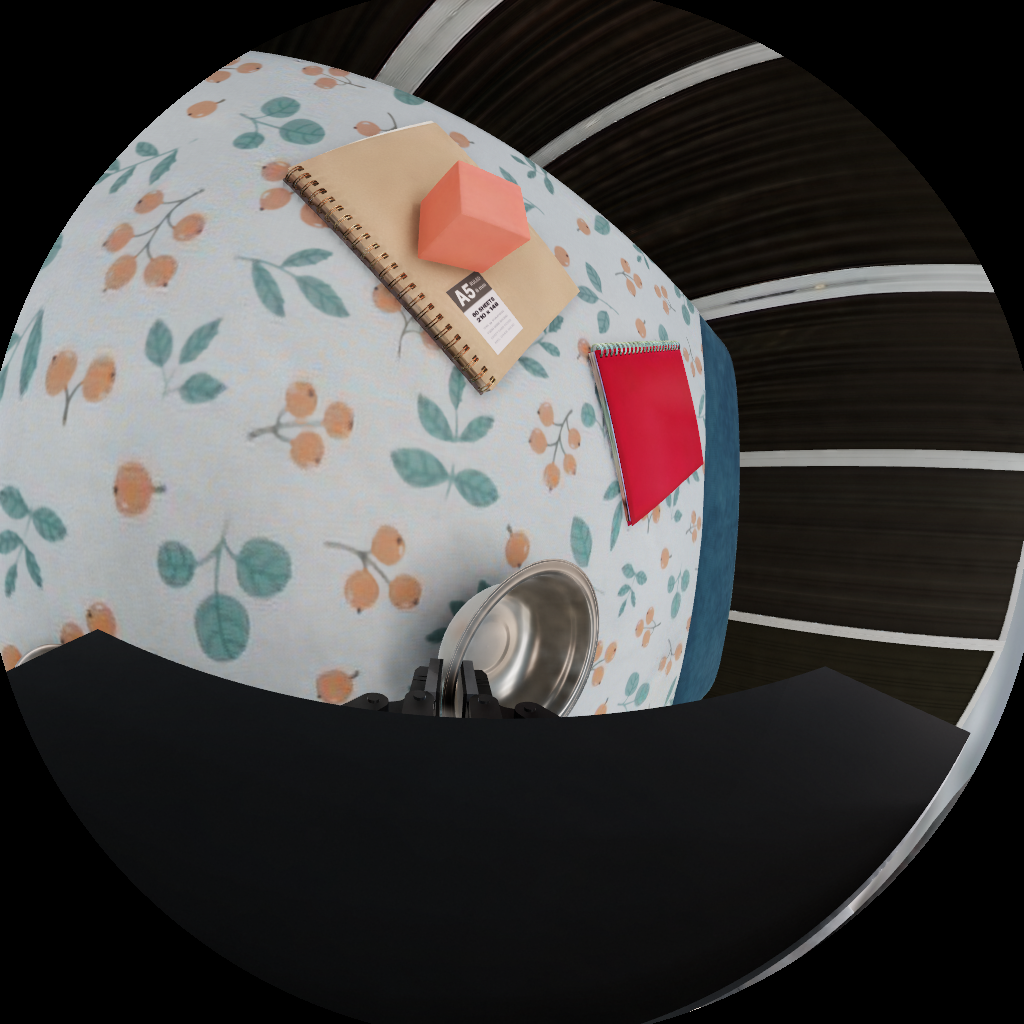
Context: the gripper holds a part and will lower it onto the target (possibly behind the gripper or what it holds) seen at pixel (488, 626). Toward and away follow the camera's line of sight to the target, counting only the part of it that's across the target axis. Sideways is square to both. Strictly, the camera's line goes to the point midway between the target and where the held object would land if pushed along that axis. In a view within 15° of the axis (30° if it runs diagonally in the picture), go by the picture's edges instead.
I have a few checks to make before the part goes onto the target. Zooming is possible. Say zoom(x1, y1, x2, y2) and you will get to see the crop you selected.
zoom(240, 400, 720, 880)
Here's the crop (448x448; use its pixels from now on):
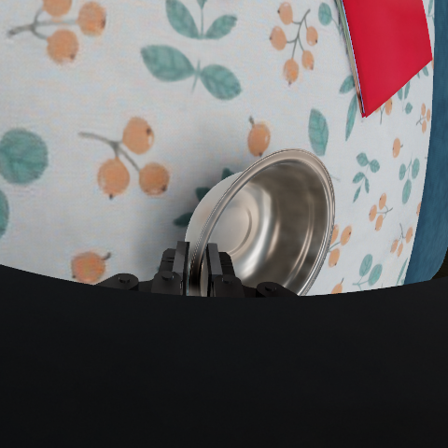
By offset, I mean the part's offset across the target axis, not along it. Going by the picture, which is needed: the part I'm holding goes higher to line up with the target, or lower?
higher
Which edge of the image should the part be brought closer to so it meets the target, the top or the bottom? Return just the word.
top
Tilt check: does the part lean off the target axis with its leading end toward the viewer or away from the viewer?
Toward
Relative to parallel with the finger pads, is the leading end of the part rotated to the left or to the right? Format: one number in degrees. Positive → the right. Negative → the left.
-36
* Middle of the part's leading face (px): (229, 229)
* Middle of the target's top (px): (231, 211)
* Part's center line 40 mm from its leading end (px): (271, 250)
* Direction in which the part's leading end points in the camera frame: [-0.71, -0.08, 0.70]
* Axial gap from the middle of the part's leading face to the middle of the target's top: 6.5 mm
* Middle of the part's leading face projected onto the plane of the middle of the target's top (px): (223, 226)
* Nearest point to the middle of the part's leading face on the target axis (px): (236, 213)
